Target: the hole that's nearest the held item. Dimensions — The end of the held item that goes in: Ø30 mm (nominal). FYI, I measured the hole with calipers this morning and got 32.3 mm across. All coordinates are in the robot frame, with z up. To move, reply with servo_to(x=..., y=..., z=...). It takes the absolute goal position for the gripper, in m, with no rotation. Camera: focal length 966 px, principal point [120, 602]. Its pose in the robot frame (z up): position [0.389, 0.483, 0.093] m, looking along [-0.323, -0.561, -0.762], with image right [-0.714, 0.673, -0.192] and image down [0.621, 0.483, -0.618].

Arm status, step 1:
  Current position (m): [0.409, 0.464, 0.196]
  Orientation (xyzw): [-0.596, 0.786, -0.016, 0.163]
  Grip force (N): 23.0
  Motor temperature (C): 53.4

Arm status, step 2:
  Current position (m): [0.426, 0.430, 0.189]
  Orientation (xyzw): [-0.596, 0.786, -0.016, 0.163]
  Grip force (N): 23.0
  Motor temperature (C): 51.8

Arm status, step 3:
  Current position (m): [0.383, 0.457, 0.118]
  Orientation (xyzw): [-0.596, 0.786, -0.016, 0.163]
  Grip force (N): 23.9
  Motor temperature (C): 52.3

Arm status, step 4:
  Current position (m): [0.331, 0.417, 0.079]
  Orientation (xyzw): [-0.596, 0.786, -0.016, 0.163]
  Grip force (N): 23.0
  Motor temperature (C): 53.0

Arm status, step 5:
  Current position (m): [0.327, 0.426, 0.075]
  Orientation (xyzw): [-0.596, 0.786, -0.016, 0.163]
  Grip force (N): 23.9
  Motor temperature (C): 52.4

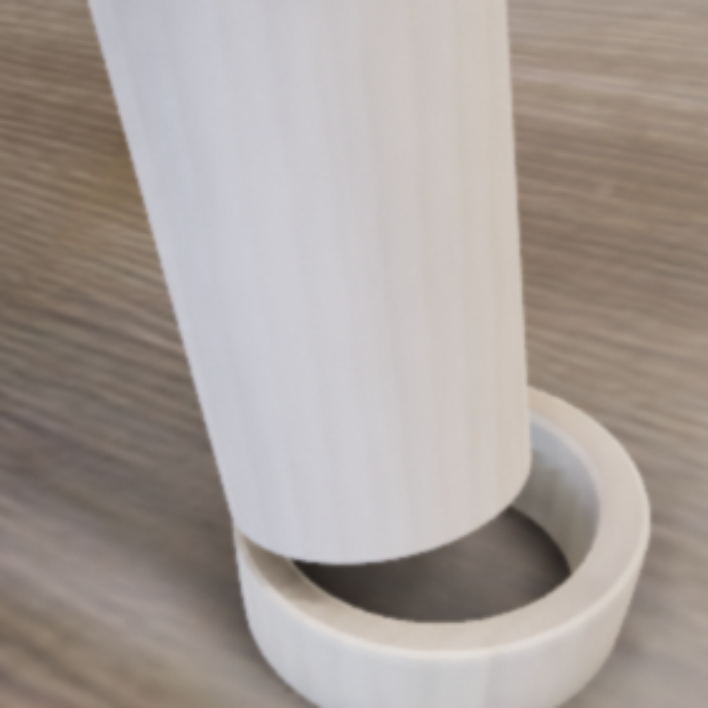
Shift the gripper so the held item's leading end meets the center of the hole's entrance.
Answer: servo_to(x=0.322, y=0.430, z=0.070)

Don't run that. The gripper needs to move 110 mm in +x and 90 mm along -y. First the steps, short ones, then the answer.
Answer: Now at [0.327, 0.426, 0.075]
Move by [0.110, -0.090, 0.000]
x: 0.327 + 0.110 = 0.437
y: 0.426 - 0.090 = 0.336
z: 0.075 + 0.000 = 0.075
Final answer: servo_to(x=0.437, y=0.336, z=0.075)

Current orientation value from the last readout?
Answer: [-0.596, 0.786, -0.016, 0.163]

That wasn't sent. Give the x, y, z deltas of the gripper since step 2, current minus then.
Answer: [-0.099, -0.004, -0.114]

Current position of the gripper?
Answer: [0.327, 0.426, 0.075]
